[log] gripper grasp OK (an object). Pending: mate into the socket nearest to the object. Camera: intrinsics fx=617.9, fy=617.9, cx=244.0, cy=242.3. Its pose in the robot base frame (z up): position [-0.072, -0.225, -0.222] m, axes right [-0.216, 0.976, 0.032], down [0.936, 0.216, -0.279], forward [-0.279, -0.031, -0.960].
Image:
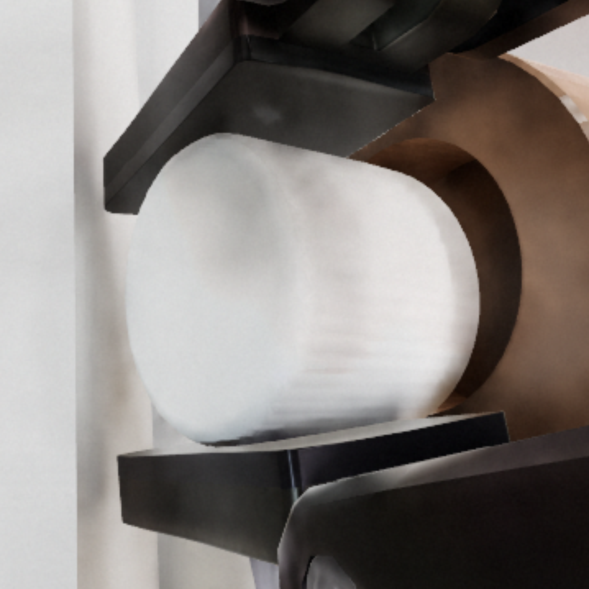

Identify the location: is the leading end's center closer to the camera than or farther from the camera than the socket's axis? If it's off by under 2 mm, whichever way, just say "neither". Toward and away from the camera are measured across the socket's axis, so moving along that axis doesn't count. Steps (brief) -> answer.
Leading end at [359, 297], socket at [399, 274]
Gap along the axis ≈ 3.5 mm
Pushed straight in, it lands at [382, 298]
Its miss has a component of 17.2 px farther from the camera
Scale that way ≈ 5.75 px/mm
Offset = 17.2 / 5.75 = 3.0 mm
Answer: farther

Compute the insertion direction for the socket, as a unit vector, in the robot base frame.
[-0.27, 0.86, -0.44]

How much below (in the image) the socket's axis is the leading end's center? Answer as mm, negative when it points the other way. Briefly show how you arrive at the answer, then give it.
Leading end at [359, 297], socket at [399, 274]
Gap along the axis ≈ 3.5 mm
Pushed straight in, it lands at [382, 298]
Its miss has a component of 24.1 px down in the image
Scale that way ≈ 8.41 px/mm
Offset = 24.1 / 8.41 = 2.9 mm
Answer: 2.9

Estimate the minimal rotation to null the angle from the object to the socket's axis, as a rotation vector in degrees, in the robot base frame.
[8, 2, -2]

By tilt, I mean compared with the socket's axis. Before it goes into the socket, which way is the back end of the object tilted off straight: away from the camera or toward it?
The back end is tilted 8° toward the camera.

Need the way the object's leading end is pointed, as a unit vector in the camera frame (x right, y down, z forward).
[0.80, 0.07, 0.60]

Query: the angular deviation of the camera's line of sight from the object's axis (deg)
43 deg

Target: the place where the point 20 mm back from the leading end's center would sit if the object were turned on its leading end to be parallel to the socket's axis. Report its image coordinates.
[206, 295]

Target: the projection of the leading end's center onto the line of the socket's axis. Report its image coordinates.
[376, 273]
